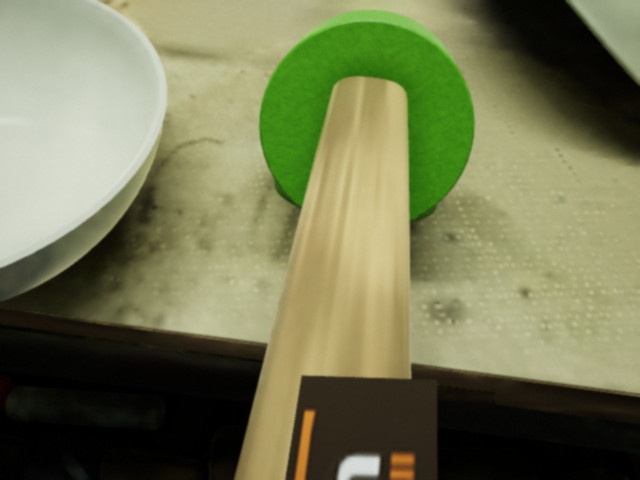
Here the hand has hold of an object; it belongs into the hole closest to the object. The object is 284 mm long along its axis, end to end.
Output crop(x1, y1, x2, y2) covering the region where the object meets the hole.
crop(220, 0, 540, 320)
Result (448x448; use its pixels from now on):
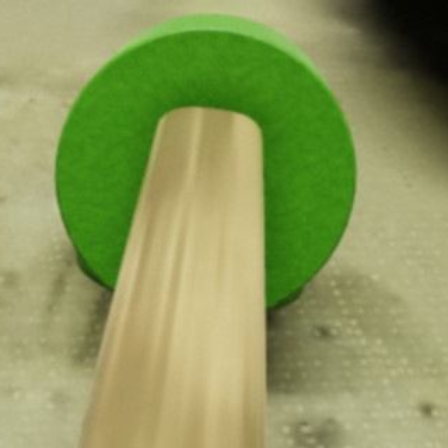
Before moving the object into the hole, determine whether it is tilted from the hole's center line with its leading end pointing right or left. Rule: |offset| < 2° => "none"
none
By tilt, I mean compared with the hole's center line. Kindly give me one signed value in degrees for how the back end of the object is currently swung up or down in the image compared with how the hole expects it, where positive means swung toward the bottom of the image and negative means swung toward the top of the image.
+9°
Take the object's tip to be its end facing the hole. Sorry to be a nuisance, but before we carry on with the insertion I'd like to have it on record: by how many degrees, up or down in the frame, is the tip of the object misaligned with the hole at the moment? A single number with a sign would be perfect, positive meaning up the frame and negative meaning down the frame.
+9°
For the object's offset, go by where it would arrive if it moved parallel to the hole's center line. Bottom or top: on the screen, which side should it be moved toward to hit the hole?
bottom
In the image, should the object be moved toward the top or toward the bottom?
Bottom
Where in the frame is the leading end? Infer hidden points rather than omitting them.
[207, 145]
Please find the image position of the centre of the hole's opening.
[203, 185]
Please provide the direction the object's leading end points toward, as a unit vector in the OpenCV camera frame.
[0.11, -0.54, 0.83]
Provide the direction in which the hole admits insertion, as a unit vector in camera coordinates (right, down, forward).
[0.10, -0.41, 0.91]
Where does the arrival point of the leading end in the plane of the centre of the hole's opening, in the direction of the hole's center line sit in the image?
[208, 140]
